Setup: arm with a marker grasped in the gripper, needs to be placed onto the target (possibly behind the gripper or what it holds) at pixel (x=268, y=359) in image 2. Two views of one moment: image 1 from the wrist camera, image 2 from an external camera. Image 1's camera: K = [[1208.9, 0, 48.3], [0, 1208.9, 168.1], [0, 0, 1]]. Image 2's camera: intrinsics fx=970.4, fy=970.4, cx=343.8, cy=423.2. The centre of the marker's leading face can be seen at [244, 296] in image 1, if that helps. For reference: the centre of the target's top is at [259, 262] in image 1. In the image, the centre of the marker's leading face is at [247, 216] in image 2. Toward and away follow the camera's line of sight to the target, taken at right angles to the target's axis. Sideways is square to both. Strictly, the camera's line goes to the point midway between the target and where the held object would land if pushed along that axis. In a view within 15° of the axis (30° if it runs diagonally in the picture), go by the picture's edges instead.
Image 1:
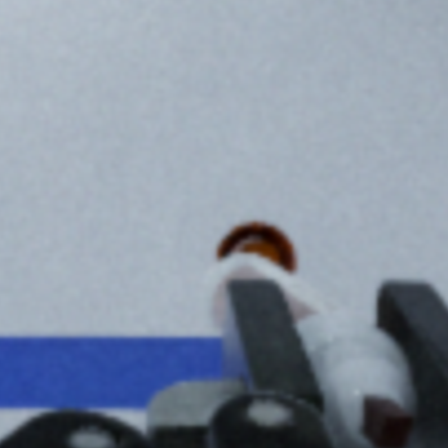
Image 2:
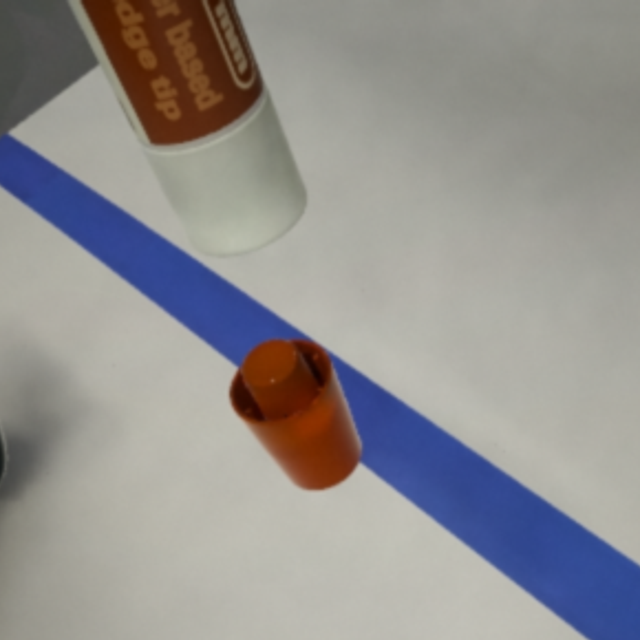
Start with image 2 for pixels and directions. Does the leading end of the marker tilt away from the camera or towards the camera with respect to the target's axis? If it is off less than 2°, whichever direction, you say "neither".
Towards

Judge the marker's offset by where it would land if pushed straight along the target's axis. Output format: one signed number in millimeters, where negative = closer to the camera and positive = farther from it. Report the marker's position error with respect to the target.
-4

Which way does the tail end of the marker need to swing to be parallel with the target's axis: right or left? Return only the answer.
Left

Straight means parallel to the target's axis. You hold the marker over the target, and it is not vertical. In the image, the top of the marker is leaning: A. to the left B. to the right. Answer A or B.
B
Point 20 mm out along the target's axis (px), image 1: [268, 266]
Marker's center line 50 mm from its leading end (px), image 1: [289, 337]
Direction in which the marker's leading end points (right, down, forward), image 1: [0.02, -0.03, 1.00]
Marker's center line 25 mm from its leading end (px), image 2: [173, 47]
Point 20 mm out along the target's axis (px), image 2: [220, 273]
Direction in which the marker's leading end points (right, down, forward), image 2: [0.28, 0.65, 0.71]
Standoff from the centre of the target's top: 30 mm
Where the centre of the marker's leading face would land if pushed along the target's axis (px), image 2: [315, 354]
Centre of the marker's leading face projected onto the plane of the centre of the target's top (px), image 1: [232, 287]

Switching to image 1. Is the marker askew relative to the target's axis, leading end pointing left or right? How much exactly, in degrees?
Left, 3°

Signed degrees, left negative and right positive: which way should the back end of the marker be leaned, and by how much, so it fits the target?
-3°
